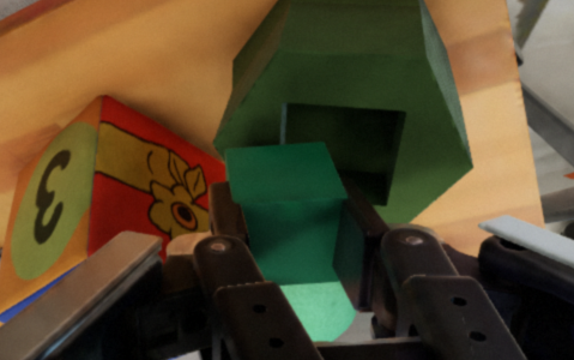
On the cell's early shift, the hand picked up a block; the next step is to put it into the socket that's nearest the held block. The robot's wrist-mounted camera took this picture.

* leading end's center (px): (273, 185)
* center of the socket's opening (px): (336, 156)
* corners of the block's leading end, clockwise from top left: (224, 148), (324, 140), (318, 220), (227, 226)
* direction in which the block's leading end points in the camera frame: [-0.02, -0.58, 0.82]
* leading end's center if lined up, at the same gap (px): (334, 173)
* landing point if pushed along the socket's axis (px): (277, 168)

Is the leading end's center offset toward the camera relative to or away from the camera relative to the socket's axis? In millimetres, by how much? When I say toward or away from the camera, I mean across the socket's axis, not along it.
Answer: away, 7.8 mm

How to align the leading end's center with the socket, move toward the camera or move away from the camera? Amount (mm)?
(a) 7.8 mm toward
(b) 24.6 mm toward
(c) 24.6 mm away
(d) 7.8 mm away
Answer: a

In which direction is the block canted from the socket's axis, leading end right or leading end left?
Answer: left

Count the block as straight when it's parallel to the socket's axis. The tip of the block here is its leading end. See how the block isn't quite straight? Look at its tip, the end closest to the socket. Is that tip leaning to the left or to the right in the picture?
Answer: Left

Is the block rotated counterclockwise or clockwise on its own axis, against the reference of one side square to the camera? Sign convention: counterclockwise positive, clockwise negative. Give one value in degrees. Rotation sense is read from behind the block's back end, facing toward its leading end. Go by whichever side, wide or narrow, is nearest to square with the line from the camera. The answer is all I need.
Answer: -13

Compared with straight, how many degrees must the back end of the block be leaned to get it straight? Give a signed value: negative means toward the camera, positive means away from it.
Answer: +5°

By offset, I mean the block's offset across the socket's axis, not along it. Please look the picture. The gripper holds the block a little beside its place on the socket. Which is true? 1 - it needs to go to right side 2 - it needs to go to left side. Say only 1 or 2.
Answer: 1

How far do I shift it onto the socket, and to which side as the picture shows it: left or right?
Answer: 17.4 mm to the right
